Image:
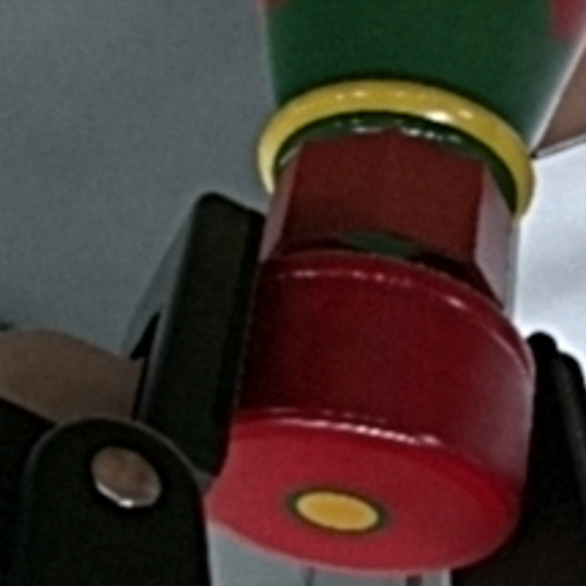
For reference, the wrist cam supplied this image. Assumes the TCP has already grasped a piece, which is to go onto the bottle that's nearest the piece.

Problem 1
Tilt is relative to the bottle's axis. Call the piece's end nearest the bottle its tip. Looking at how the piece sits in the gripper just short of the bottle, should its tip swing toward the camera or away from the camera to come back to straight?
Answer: Its tip should swing 9° toward the camera.
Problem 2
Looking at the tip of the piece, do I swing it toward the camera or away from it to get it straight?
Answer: Toward
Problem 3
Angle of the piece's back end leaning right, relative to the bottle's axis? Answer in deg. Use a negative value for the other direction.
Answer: -1
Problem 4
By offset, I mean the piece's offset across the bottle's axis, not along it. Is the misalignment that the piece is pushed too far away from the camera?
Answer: No
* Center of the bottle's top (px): x=377, y=295
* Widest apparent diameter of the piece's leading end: 333 px
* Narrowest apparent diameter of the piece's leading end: 187 px
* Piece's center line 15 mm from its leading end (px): x=343, y=477
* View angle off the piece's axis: 56 deg
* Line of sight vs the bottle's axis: 62 deg
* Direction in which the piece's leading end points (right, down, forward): [0.13, -0.67, 0.73]
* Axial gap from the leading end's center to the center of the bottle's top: 11.2 mm
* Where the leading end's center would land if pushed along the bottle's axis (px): x=380, y=266
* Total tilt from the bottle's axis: 9 deg
